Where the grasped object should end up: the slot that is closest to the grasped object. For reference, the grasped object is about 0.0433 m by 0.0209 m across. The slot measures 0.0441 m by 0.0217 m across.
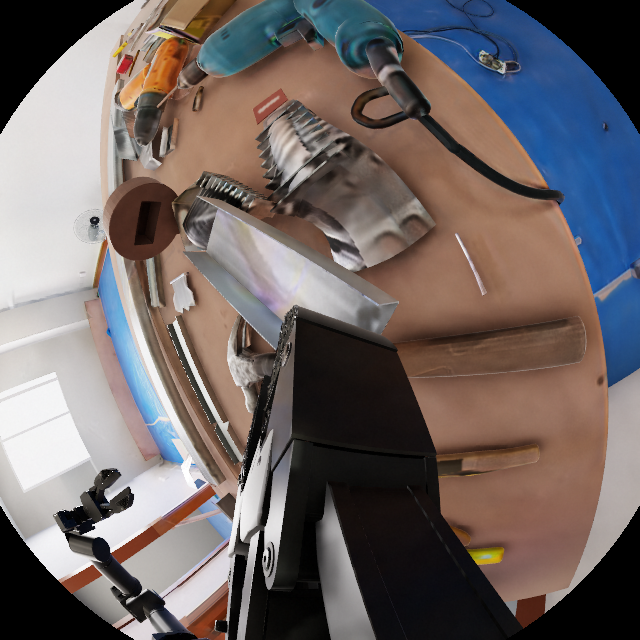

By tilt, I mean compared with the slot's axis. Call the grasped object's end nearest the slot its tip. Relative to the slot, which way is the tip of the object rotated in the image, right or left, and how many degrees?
Right, 5 degrees

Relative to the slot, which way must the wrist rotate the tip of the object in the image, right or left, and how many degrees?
Left, 5 degrees

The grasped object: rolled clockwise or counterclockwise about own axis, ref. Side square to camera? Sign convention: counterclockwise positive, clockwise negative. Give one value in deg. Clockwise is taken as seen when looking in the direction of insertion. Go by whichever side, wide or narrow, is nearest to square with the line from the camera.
27

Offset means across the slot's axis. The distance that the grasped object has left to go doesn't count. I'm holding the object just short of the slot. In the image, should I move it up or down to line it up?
down

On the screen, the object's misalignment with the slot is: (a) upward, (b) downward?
(a) upward

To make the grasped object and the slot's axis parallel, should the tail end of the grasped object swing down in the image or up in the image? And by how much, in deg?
down, 9°

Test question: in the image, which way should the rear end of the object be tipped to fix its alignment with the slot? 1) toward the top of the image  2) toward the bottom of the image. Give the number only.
2
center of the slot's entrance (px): (147, 223)
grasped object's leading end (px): (201, 225)
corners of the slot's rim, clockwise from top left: (141, 201), (161, 201), (153, 243), (134, 245)
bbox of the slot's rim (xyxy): [134, 201, 161, 245]
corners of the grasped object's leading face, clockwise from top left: (196, 195), (221, 199), (206, 252), (182, 252)
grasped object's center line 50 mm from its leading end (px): (232, 249)
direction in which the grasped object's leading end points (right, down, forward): [-0.70, -0.55, 0.46]
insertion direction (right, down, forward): [-0.77, -0.57, 0.29]
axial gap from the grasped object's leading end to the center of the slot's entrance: 77 mm
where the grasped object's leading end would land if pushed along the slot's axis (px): (162, 198)
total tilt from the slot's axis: 10°
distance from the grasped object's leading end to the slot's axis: 28 mm
